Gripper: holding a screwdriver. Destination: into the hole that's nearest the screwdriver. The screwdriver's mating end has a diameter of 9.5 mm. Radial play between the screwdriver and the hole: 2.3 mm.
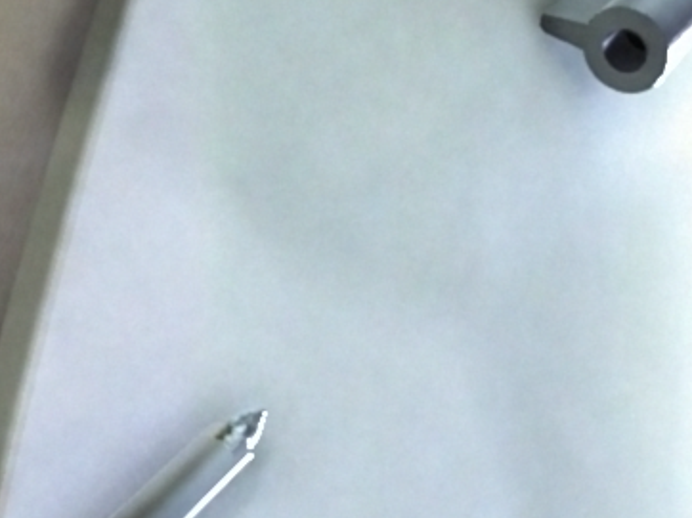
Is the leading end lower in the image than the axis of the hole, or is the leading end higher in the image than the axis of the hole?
lower
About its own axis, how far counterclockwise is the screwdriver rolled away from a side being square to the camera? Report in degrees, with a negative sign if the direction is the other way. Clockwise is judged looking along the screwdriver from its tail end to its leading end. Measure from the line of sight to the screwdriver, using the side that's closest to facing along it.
29
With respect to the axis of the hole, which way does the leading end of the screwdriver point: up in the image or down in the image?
down
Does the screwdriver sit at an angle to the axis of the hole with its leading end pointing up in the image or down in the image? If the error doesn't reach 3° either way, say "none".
down
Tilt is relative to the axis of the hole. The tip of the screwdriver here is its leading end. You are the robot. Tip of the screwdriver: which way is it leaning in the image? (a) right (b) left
b
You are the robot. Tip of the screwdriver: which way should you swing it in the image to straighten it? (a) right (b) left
a
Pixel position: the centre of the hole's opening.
(625, 51)
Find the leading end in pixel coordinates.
(263, 410)
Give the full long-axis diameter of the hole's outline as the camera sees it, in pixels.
46 px
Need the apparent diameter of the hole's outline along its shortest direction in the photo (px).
41 px
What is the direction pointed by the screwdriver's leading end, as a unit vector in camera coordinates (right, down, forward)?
[0.51, -0.44, 0.74]
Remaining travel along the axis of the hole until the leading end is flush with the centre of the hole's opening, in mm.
182 mm
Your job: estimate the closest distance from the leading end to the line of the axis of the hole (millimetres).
8 mm
